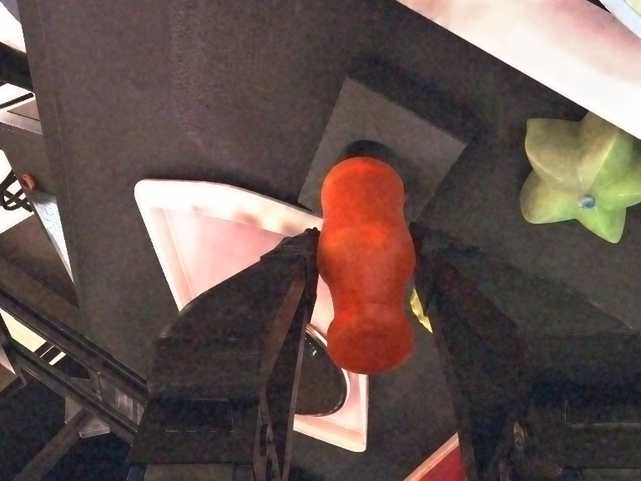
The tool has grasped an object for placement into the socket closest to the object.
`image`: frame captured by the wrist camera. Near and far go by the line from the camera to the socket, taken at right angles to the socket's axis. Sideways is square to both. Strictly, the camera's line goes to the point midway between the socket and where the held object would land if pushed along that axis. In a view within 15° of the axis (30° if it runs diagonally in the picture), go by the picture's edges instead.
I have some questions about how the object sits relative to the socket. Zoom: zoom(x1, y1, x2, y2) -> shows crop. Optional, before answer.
zoom(90, 0, 490, 400)
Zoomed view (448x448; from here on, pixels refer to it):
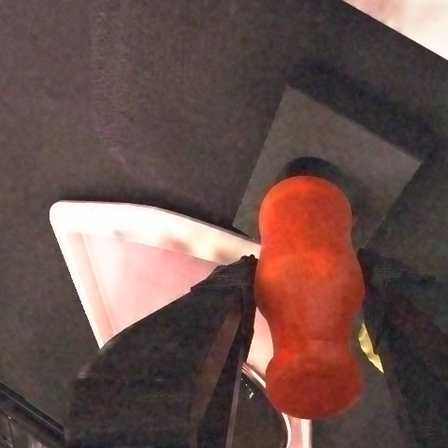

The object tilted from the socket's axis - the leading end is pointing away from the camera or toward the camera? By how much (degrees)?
away, 13°

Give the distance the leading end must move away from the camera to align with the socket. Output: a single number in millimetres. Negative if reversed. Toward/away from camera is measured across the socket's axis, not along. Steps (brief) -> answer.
Leading end at (305, 213), socket at (315, 199)
Gap along the axis ≈ 9.1 mm
Pushed straight in, it lands at (314, 200)
Its miss has a component of 1.7 px away from the camera
Scale that way ≈ 2.38 px/mm
Offset = 1.7 / 2.38 = 0.7 mm
Final answer: -0.7

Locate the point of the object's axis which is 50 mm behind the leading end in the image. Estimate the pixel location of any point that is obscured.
(311, 316)

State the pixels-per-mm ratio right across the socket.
2.9

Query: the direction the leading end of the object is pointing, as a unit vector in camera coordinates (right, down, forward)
[0.04, -0.61, 0.79]

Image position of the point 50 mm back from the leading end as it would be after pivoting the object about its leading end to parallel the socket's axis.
(234, 306)
